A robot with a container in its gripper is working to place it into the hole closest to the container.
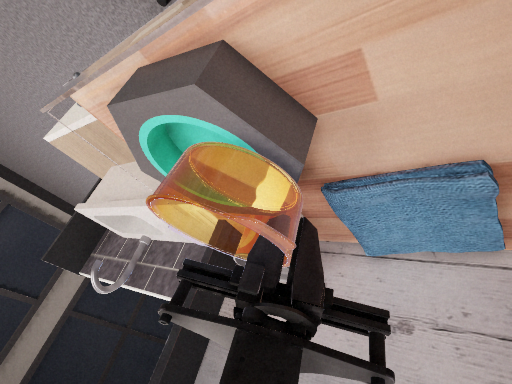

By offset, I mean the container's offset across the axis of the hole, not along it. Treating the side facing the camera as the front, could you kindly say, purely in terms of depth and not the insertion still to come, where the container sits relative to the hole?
In front of it

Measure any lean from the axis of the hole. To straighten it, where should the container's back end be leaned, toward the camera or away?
It should be leaned toward the camera.

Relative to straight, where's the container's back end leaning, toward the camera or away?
It's leaning away from the camera.

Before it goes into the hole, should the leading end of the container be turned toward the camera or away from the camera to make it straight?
away

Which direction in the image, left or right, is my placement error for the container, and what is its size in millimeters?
Right, 24.3 mm
